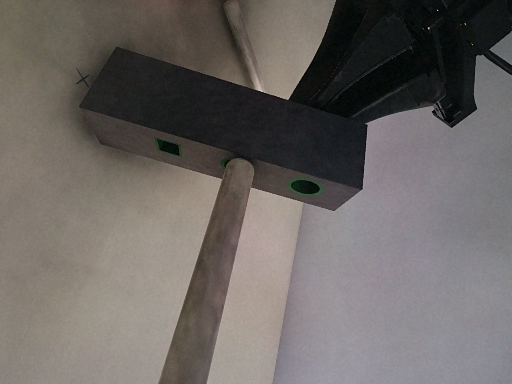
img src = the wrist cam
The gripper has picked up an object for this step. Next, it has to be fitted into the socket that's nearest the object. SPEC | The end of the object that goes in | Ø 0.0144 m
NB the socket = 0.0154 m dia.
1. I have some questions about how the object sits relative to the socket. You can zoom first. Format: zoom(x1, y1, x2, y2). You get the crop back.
zoom(190, 140, 320, 270)
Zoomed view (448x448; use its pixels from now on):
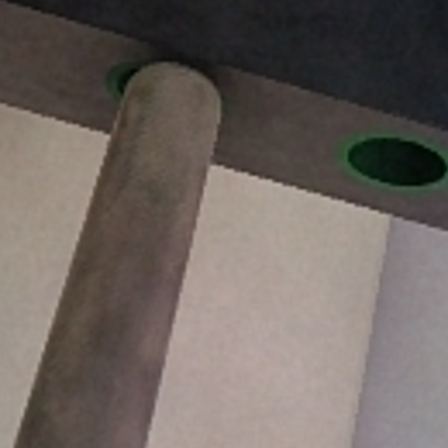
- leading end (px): (176, 89)
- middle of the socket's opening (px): (165, 96)
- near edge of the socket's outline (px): (172, 71)
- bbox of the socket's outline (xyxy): [117, 67, 214, 122]
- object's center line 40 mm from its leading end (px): (114, 321)
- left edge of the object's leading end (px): (131, 76)
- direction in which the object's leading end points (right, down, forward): [0.16, -0.77, 0.62]
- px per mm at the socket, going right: 6.6
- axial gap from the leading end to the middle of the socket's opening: 1 mm
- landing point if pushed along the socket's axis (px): (178, 82)
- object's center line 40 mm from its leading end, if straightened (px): (102, 348)
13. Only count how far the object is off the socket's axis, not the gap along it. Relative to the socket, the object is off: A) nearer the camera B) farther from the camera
A
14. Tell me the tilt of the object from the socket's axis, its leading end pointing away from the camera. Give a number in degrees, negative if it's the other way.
+14
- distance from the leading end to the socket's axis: 5 mm
